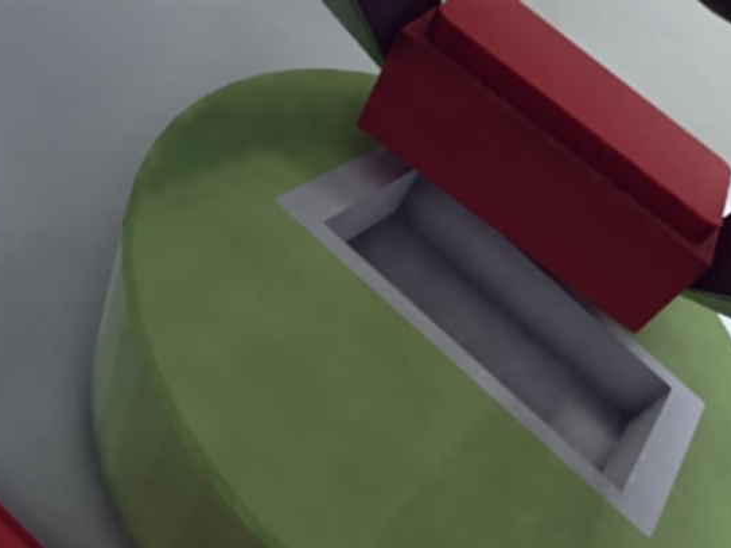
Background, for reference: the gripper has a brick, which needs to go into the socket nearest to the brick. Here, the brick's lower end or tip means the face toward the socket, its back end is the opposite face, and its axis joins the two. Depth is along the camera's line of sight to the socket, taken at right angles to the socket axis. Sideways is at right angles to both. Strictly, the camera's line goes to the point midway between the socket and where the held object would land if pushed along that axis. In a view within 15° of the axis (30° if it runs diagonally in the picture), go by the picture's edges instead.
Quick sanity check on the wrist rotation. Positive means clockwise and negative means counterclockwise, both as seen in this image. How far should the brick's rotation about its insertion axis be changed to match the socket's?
8°

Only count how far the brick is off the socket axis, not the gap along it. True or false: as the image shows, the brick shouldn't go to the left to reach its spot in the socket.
True

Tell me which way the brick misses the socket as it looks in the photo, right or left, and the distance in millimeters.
Left, 12.1 millimeters

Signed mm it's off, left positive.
12.1 mm

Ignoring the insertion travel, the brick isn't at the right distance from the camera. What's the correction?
Bring it closer to the camera.
